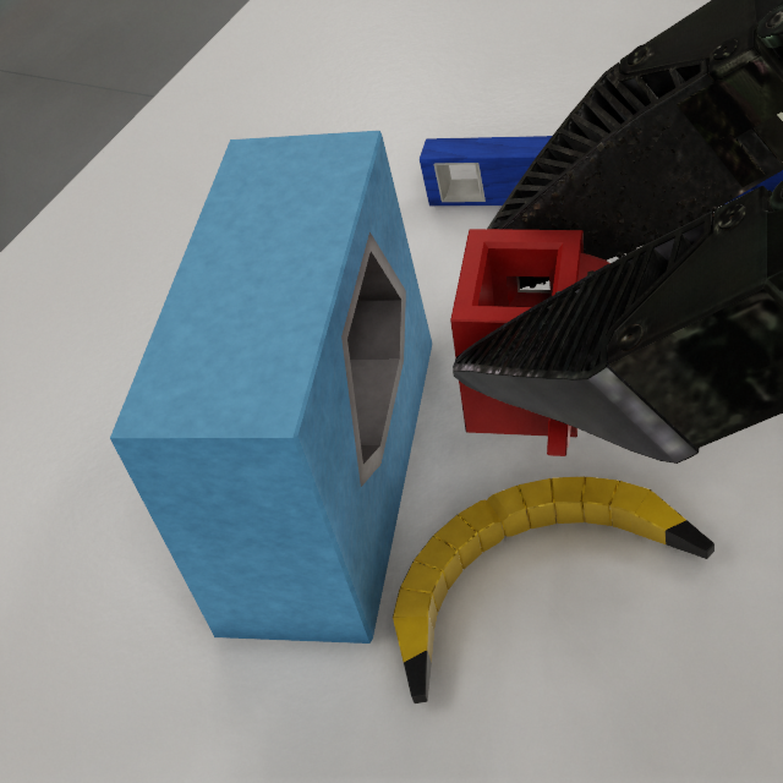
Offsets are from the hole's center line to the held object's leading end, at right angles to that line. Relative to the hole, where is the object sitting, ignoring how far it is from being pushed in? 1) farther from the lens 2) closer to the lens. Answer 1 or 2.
2

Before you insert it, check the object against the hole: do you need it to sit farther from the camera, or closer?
Farther

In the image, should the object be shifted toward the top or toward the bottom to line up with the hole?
Toward the bottom

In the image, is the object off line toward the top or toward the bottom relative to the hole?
Toward the top

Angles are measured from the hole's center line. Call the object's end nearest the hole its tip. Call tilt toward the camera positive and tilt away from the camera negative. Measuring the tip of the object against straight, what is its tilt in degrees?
+2°

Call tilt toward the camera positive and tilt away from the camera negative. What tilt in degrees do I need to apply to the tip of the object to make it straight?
-2°

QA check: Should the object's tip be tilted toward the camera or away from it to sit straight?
The tip should be tilted 2° away from the camera.

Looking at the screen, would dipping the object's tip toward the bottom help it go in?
Yes
